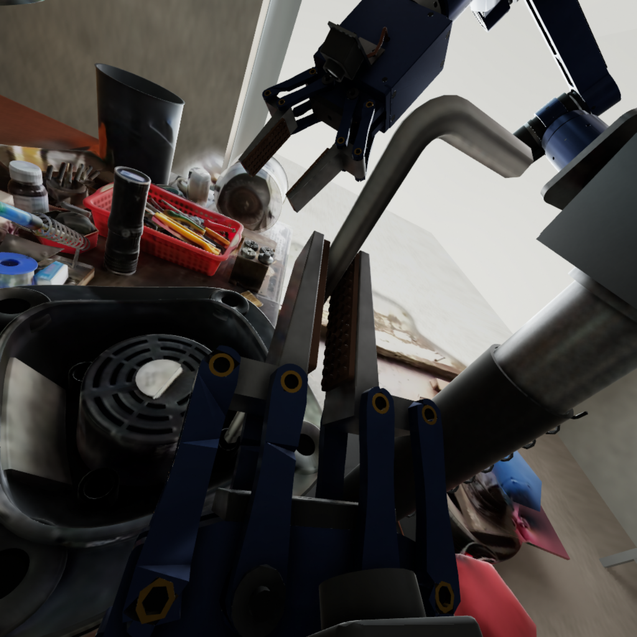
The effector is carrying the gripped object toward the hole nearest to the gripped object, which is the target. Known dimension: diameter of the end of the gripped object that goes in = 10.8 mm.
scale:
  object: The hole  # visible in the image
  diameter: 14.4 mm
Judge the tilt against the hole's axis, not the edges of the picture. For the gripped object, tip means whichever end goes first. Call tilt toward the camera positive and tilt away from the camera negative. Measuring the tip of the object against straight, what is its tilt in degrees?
-5.0°
